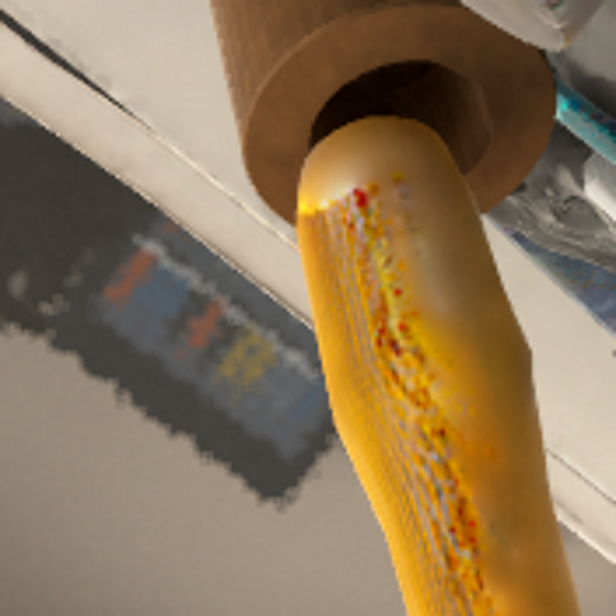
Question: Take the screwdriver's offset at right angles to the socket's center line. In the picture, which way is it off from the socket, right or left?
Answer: left
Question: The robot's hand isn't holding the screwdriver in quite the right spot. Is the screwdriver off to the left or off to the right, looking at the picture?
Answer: It's off to the left.
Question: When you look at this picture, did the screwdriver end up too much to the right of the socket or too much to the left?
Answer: left
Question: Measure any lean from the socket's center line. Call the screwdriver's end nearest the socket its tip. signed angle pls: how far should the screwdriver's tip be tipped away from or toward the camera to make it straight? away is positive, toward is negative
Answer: +2°
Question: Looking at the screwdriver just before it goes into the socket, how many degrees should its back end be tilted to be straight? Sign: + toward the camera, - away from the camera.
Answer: +2°
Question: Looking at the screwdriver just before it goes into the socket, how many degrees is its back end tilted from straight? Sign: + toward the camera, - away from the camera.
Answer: -2°
